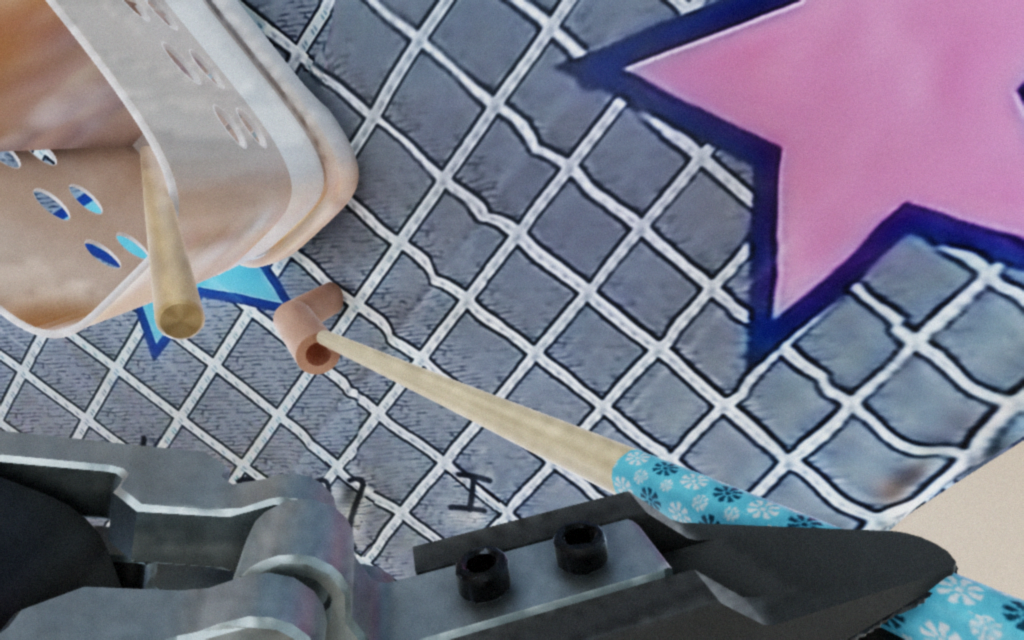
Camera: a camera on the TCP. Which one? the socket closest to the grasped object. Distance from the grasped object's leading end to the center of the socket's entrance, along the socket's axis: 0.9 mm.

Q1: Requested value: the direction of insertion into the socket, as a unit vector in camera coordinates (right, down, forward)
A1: [-0.50, -0.29, 0.82]

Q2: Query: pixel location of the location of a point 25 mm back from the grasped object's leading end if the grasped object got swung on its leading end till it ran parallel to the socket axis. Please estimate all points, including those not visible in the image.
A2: x=340, y=359

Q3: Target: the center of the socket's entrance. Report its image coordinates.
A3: x=318, y=354

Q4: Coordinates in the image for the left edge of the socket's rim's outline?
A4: x=305, y=356

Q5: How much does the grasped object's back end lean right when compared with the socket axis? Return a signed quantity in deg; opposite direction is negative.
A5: 6

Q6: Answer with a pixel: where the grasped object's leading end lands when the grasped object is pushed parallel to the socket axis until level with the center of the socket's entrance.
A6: x=322, y=336

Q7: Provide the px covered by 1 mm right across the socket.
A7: 2.7

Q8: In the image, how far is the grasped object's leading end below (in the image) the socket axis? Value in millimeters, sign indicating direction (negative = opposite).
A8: -6.9

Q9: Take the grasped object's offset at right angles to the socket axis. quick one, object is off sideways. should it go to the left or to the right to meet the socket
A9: to the left

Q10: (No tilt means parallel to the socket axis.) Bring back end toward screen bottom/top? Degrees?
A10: Toward screen bottom, 9°

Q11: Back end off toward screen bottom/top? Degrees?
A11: Toward screen top, 9°

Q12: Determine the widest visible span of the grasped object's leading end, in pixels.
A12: 15

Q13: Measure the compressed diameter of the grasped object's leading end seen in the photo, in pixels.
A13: 14

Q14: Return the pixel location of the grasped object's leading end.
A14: x=323, y=337

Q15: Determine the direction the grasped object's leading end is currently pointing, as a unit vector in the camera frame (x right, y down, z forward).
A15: [-0.58, -0.13, 0.80]
